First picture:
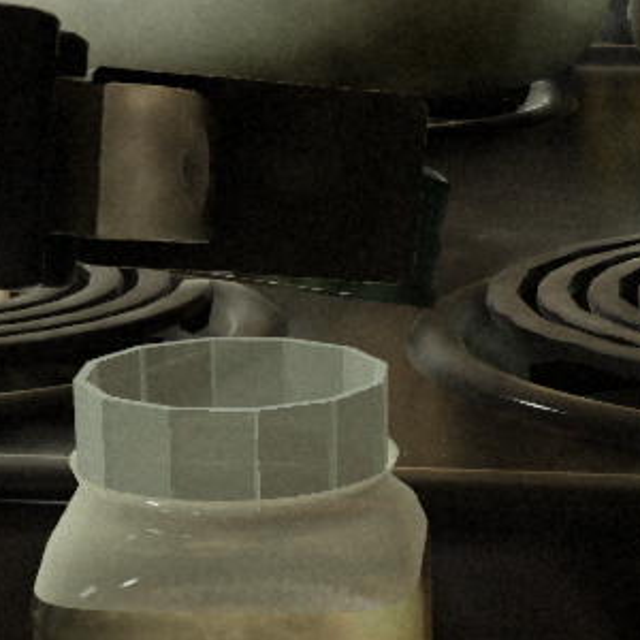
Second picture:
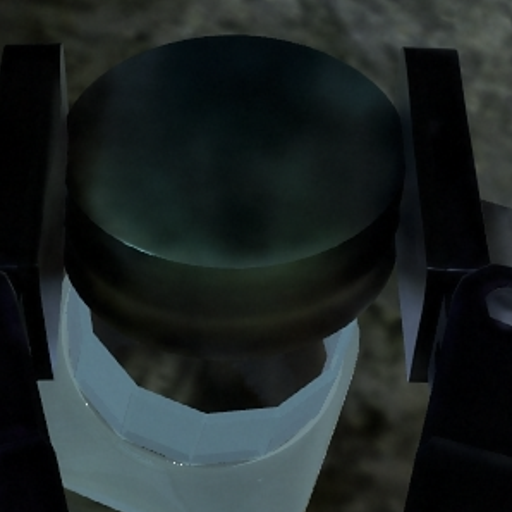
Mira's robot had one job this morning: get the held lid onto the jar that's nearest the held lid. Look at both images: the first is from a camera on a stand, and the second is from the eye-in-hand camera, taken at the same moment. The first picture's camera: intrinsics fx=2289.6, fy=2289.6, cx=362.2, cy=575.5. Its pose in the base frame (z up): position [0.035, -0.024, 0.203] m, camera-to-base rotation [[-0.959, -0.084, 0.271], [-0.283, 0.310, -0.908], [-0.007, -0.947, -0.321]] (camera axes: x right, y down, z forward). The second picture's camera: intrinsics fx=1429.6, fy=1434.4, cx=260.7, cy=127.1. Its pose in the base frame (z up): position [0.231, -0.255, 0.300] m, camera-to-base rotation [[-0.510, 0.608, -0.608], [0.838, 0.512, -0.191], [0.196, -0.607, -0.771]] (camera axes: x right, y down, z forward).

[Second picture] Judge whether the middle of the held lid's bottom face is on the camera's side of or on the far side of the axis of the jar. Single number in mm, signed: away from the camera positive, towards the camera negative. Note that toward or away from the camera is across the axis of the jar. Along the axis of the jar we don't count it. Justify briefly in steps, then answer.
The second picture: leading end at [230, 229], jar at [217, 291]
The first picture: leading end at [253, 283], jar at [232, 371]
Let g be the gap along the axis, d the offset away from the second picture's camera, and s the offset to the right in the second picture
s ≈ -0.9 mm
In the second picture it looks 8.3 mm out along the axis: 0.54 g + 0.84 d = 8.3
In the first picture it looks 10.7 mm out along the axis: 0.97 g - 0.01 d - 0.23 s = 10.7
Solving: g = 10.8 mm, d = 2.9 mm
So: 2.9
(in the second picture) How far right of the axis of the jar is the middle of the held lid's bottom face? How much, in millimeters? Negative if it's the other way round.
-0.9
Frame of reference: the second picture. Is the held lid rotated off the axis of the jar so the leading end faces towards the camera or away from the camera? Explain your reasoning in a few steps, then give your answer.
Leading end at [230, 229]
10 mm back along its center line: [231, 172]
If it were straight, that would be at [244, 185]
The difference has a component of 9.8 px away from the camera
At about 6.32 px/mm, that's 9.8 / 6.32 = 1.6 mm
Its tail end leans asin(1.6 / 10) = 9° that way, so its leading end points towards the camera
So: towards
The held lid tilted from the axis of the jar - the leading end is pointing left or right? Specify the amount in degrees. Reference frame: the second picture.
right, 12°
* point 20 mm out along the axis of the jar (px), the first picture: [228, 210]
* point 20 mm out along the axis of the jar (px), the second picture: [244, 208]
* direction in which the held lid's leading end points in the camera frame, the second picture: [-0.02, 0.76, 0.64]
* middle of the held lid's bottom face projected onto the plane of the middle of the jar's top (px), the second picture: [216, 272]
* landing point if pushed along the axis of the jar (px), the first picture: [255, 369]
